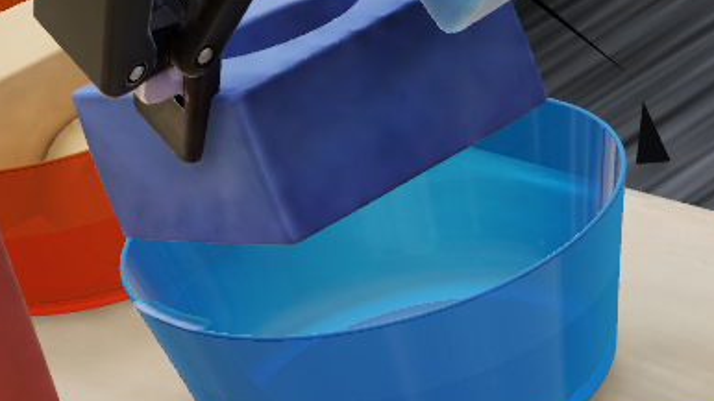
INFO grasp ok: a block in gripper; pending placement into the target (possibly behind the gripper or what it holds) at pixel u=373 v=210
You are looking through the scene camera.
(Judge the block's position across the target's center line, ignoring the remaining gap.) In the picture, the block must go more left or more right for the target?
More right
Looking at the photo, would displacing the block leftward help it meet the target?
No
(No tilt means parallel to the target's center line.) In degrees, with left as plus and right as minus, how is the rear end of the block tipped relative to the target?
+7°
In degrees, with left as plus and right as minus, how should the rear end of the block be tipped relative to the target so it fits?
-7°
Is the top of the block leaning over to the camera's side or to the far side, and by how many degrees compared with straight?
To the far side, 11 degrees.
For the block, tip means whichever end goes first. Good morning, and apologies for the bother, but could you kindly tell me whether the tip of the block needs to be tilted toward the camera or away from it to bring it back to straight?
Away
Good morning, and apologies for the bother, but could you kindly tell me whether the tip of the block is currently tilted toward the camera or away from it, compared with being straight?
Toward
